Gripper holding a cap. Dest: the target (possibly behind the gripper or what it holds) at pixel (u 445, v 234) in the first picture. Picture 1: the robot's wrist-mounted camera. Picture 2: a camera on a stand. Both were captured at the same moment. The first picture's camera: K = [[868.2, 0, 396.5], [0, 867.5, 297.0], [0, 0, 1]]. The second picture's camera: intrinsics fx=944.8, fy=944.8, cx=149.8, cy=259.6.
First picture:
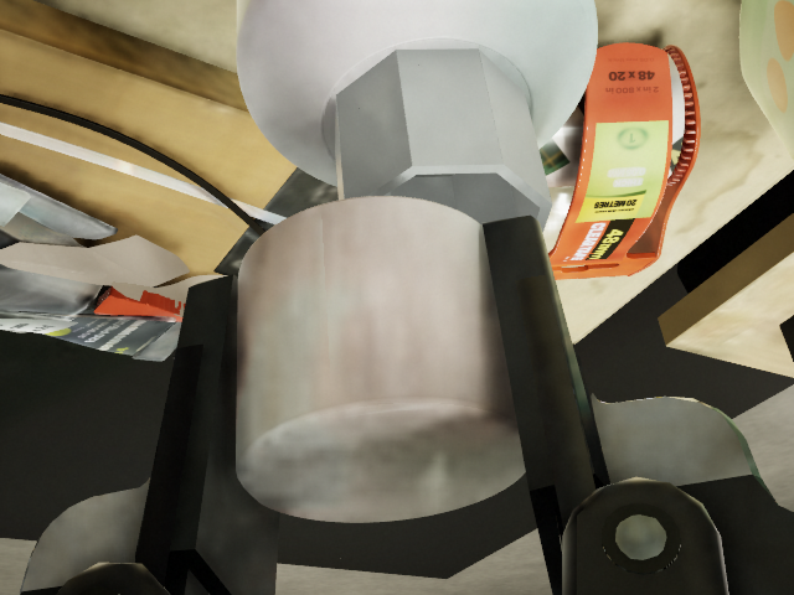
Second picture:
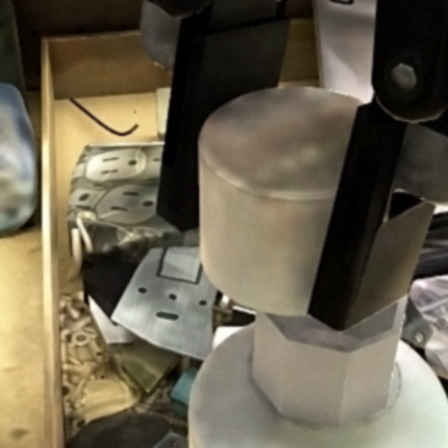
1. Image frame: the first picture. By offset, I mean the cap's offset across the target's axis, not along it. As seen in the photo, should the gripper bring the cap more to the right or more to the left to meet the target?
It should bring it more to the right.
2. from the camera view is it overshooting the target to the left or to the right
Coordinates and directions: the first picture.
to the left
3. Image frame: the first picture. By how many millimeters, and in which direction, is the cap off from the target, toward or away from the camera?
2 mm away from the camera
